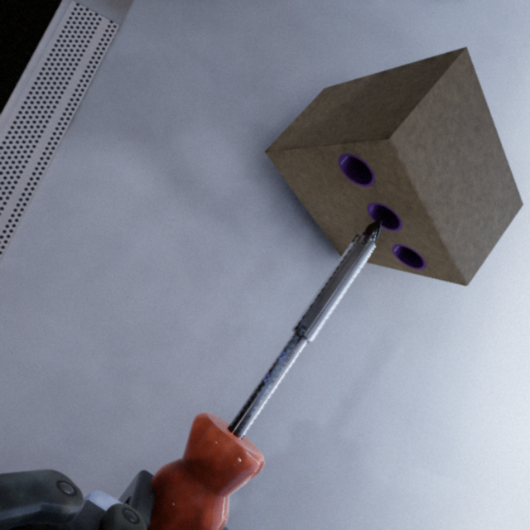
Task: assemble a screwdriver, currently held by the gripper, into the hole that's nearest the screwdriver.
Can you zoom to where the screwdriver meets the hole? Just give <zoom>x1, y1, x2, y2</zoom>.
<zoom>310, 160, 440, 290</zoom>
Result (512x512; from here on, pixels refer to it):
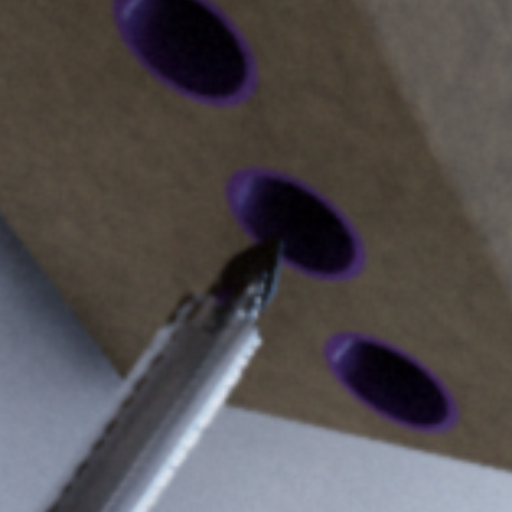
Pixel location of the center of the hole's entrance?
[294, 225]
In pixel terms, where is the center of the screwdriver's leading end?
[278, 238]
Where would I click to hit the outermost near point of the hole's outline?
[316, 197]
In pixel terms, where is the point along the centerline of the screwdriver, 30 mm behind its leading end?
[124, 462]
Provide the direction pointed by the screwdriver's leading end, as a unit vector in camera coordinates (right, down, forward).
[0.58, -0.79, 0.21]
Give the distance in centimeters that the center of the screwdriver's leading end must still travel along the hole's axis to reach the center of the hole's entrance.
0.53 cm
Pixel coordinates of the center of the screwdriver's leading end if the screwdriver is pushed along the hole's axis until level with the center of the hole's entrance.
[306, 202]
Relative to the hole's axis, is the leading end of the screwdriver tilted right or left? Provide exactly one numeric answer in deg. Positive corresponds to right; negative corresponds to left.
-4
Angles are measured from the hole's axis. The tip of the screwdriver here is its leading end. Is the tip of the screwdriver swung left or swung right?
It's swung left.
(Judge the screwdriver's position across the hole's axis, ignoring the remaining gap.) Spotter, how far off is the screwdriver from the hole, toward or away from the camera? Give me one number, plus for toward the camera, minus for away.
+5.5 mm
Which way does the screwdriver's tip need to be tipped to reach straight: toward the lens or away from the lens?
Away from the lens, by 2°.
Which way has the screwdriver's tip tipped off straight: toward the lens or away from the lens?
Toward the lens, by 2°.
